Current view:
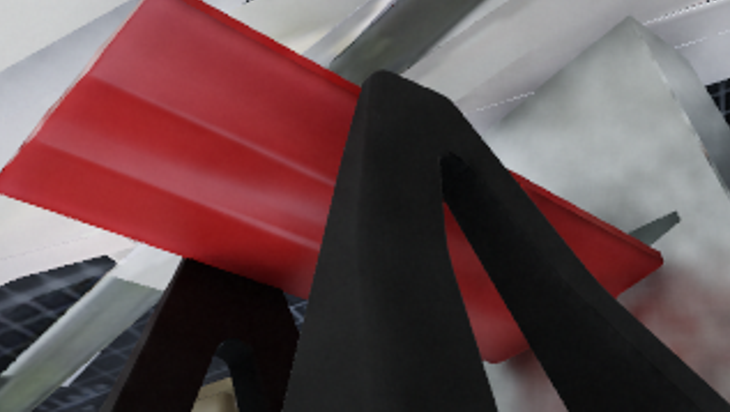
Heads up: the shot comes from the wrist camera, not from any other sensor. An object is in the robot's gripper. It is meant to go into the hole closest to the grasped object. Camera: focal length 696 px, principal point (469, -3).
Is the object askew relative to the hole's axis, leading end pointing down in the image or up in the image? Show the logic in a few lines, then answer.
Leading end at (575, 313)
50 mm back along its center line: (371, 225)
If it were straight, that would be at (377, 257)
The difference has a component of 28.0 px up in the image
At about 6.96 px/mm, that's 28.0 / 6.96 = 4.0 mm
Its tail end leans asin(4.0 / 50) = 5° that way, so its leading end points down in the image
Final answer: down
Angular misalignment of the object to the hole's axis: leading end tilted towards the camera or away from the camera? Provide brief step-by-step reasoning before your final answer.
If it were straight, the object would be seen about 37° from end-on
It's seen about 42° from end-on
Its tail end leans 42 - 37 = 5° away from the camera, so its leading end points towards the camera
Final answer: towards
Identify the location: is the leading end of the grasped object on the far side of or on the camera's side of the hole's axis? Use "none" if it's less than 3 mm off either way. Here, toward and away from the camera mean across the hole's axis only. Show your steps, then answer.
Leading end at (575, 313), hole at (587, 272)
Gap along the axis ≈ 1.0 mm
Pushed straight in, it lands at (579, 314)
Its miss has a component of 0.6 px towards the camera
Scale that way ≈ 4.26 px/mm
Offset = 0.6 / 4.26 = 0.1 mm
Final answer: none
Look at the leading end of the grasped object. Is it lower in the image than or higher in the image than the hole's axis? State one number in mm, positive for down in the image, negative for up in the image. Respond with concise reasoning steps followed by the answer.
Leading end at (575, 313), hole at (587, 272)
Gap along the axis ≈ 1.0 mm
Pushed straight in, it lands at (579, 314)
Its miss has a component of 42.7 px down in the image
Scale that way ≈ 5.47 px/mm
Offset = 42.7 / 5.47 = 7.8 mm
Final answer: 7.8
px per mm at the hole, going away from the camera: 4.2
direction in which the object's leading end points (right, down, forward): [0.72, 0.50, 0.49]
